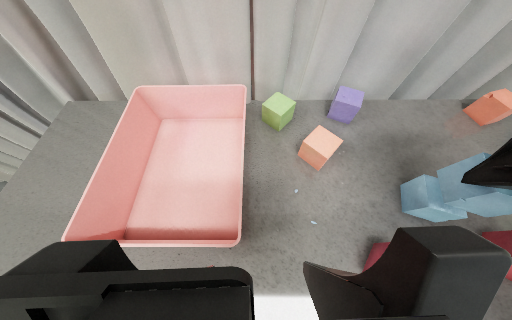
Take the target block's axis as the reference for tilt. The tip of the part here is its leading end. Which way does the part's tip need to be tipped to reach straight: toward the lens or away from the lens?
Away from the lens, by 4.8°.
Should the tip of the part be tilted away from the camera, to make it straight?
Yes
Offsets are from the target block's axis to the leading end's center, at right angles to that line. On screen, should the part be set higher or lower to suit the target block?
higher
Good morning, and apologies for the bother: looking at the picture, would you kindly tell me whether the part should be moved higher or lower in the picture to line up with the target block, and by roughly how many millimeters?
Higher, by 2.9 mm
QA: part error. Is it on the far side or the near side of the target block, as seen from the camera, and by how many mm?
Near side, 12.2 mm
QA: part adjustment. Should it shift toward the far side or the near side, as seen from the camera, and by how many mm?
Far side, 12.2 mm
